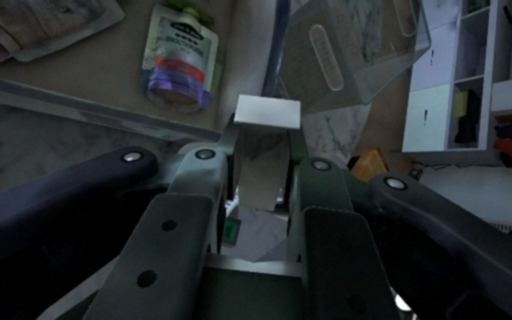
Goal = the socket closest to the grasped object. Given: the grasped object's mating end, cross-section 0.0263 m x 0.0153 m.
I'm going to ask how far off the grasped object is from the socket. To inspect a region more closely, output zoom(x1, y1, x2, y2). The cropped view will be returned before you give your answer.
zoom(190, 50, 400, 260)
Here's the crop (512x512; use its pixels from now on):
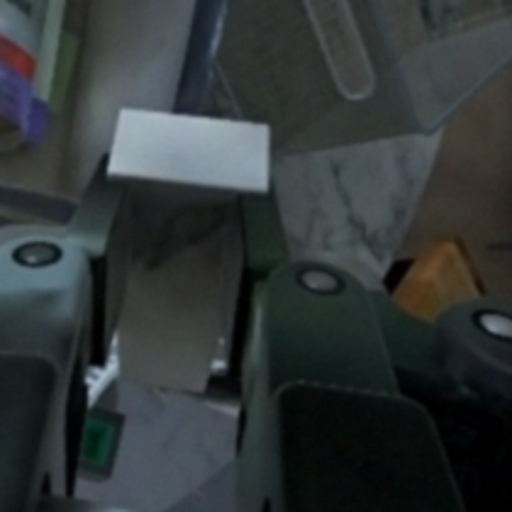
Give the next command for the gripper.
Tilt the grasped object's tail end 19° to the right and 3° toward the bottom of the picture, pivoting on its leading end. Turn it 5° clockwise, as seen from its tail end. Then push it straight in.
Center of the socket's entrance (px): [77, 435]
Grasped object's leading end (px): [163, 364]
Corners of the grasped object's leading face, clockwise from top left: [125, 337], [207, 347], [203, 393], [118, 382]
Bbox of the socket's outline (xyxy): [44, 410, 108, 461]
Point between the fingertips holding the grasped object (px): [183, 207]
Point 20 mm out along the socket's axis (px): [88, 426]
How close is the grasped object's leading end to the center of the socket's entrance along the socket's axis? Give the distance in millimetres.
Can't tell exactly from this far: probably 90 to 119 mm. A closer look would help.
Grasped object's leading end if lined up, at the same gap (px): [164, 365]
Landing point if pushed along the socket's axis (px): [76, 435]
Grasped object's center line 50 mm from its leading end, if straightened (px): [241, 301]
